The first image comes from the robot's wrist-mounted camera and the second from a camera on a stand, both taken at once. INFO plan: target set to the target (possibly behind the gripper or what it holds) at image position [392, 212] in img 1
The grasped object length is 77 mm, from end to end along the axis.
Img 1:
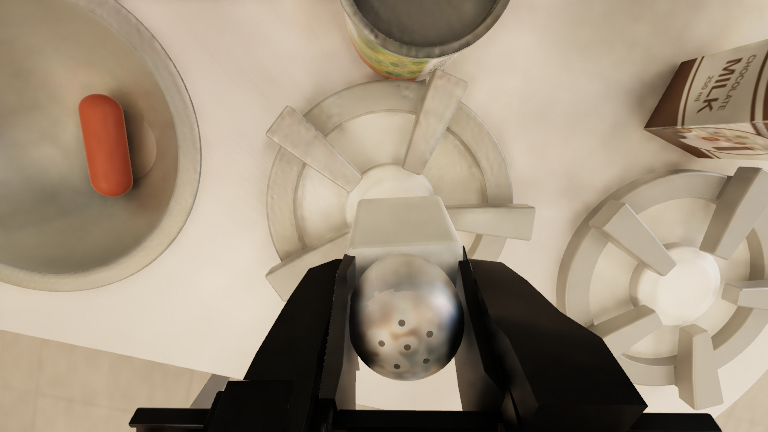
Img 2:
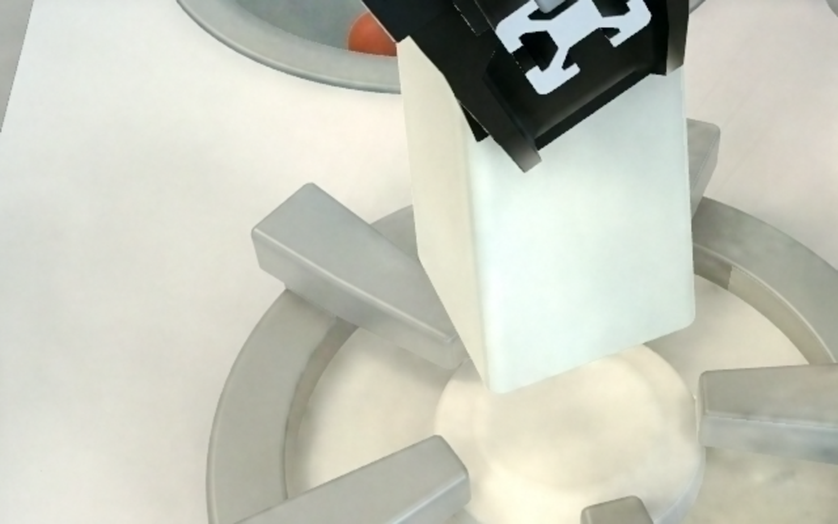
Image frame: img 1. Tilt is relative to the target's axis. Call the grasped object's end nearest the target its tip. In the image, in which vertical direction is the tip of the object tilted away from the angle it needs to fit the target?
Up
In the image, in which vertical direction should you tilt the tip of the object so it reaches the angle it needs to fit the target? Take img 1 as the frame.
Down
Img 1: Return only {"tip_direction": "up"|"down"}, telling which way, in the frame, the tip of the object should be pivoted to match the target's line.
{"tip_direction": "down"}
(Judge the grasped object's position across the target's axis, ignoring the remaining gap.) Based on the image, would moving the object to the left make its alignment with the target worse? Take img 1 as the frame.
No
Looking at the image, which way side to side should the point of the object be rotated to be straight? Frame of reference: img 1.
Left
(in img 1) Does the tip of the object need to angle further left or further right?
Further left
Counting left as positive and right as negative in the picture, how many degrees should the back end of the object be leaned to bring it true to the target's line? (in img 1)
-4°
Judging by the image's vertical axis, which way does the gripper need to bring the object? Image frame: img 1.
Up
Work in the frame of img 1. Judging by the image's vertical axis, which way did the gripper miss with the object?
Down
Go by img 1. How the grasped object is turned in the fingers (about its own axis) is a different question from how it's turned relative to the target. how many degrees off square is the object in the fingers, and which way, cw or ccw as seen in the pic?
2° ccw
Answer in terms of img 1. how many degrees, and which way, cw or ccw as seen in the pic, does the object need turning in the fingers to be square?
2° cw
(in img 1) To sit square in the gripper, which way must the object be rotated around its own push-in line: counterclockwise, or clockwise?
It must be rotated clockwise, by 2 degrees.
